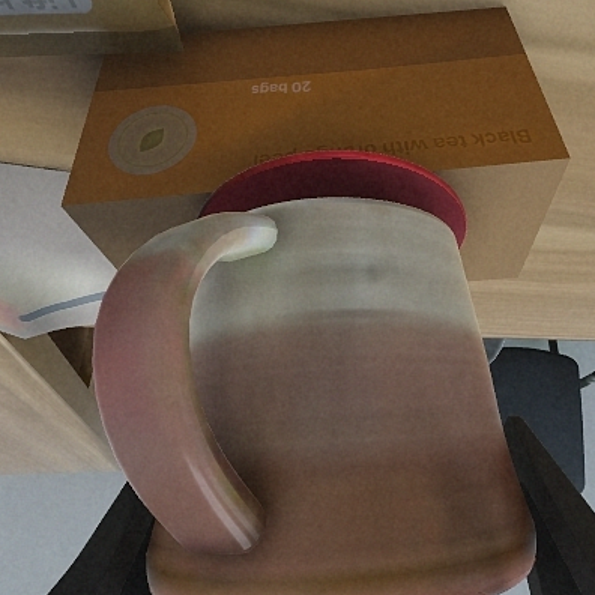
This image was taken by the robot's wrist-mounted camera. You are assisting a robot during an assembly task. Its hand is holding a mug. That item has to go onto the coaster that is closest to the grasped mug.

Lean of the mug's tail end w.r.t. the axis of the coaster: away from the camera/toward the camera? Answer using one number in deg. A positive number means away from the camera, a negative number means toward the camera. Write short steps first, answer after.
If it were straight, the mug would be seen about 59° from end-on
It's seen about 68° from end-on
Its tail end leans 68 - 59 = 9° away from the camera, so its leading end points toward the camera
Answer: 9
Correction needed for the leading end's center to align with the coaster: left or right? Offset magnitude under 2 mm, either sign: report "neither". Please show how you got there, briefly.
Leading end at [330, 252], coaster at [333, 248]
Gap along the axis ≈ 10.6 mm
Pushed straight on, it lands at [329, 223]
Its miss has a component of 2.7 px left
Scale that way ≈ 3.05 px/mm
Offset = 2.7 / 3.05 = 0.9 mm
Answer: neither
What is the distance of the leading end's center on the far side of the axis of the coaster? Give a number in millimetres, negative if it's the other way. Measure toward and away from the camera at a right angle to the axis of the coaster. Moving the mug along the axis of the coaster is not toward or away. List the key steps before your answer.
Leading end at [330, 252], coaster at [333, 248]
Gap along the axis ≈ 10.6 mm
Pushed straight on, it lands at [329, 223]
Its miss has a component of 24.8 px toward the camera
Scale that way ≈ 1.67 px/mm
Offset = 24.8 / 1.67 = 14.9 mm
Answer: -14.9
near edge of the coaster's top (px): [328, 156]
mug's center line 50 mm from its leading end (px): [338, 427]
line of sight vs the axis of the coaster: 58°
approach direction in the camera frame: [-0.06, -0.85, 0.53]
